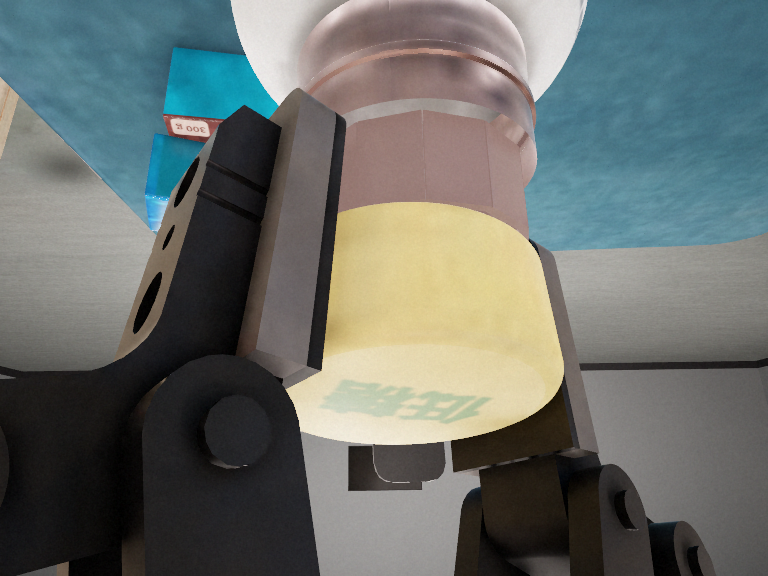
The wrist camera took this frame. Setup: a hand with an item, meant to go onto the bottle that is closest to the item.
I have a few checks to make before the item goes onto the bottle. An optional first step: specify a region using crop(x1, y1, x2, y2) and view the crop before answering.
crop(190, 40, 610, 460)
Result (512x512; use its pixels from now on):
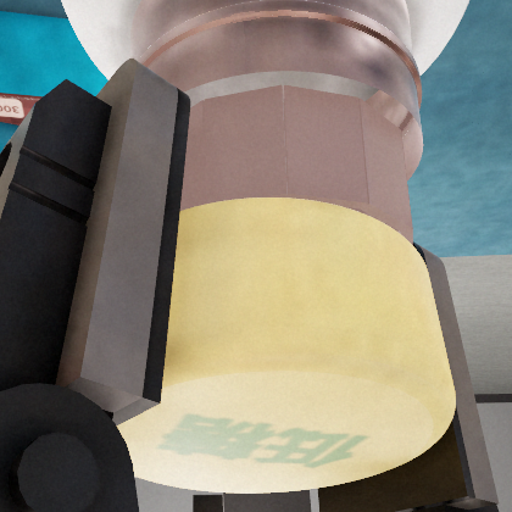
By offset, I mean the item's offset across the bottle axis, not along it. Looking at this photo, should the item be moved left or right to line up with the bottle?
It should be moved right.
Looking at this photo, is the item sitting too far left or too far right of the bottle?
It's sitting too far left.
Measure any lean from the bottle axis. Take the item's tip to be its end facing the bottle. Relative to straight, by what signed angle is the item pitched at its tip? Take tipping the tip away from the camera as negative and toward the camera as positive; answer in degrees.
-14.4°
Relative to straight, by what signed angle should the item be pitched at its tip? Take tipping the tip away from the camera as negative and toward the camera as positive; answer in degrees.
+14.4°
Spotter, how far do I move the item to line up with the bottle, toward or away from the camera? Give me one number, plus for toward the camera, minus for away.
-1.9 mm
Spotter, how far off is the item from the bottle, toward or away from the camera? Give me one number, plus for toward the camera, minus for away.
+1.9 mm
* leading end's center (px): [258, 310]
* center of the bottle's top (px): [276, 259]
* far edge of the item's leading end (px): [263, 382]
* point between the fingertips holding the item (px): [258, 238]
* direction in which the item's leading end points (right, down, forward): [-0.02, -0.84, 0.55]
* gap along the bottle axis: 7.4 mm
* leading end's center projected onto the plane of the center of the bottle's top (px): [256, 254]
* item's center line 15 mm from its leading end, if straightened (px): [261, 435]
